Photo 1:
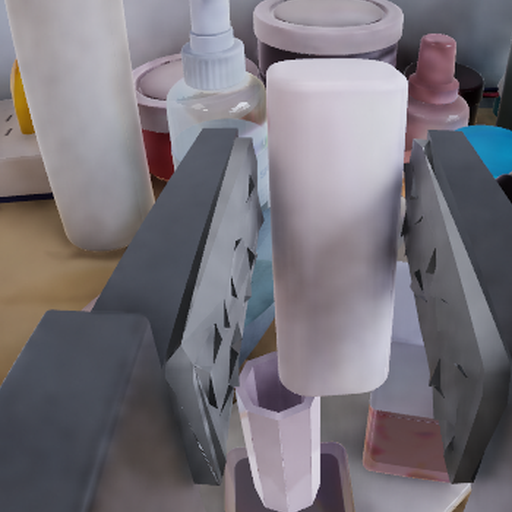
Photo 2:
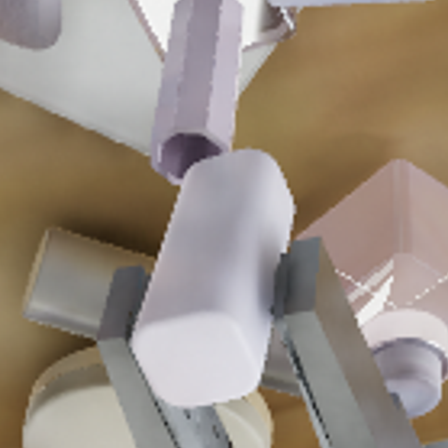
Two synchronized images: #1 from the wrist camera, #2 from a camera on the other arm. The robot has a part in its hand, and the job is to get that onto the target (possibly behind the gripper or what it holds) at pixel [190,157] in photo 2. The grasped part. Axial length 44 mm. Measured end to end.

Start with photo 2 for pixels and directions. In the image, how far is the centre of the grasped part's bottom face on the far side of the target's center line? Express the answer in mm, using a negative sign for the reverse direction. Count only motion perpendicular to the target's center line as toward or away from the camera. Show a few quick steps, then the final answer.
Photo 2: leading end at (239, 194), target at (190, 157)
Photo 1: leading end at (331, 360), target at (277, 384)
Let g be the gap along the axis, d the offset away from photo 2's camera, and s the offset to the right in photo 2
s ≈ 8.9 mm
In photo 2 it looks 4.9 mm out along the axis: 0.68 g + 0.73 d - 0.02 s = 4.9
In photo 1 it looks 2.8 mm out along the axis: 0.58 g - 0.71 d - 0.4 s = 2.8
Solving: g = 9.1 mm, d = -1.5 mm
So: -1.5
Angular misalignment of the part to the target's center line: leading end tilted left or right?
right
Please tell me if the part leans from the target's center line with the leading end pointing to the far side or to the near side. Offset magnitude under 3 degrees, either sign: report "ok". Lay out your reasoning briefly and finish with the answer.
If it were straight, the part would be seen about 44° from end-on
It's seen about 33° from end-on
Its back end leans 44 - 33 = 11° to the near side, so its leading end points to the far side
So: far side
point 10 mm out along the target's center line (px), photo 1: (273, 346)
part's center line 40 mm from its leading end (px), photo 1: (334, 96)
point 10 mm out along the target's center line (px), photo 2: (184, 198)
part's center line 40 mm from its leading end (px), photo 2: (199, 347)
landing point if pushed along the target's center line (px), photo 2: (243, 156)
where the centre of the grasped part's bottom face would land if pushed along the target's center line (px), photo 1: (330, 394)
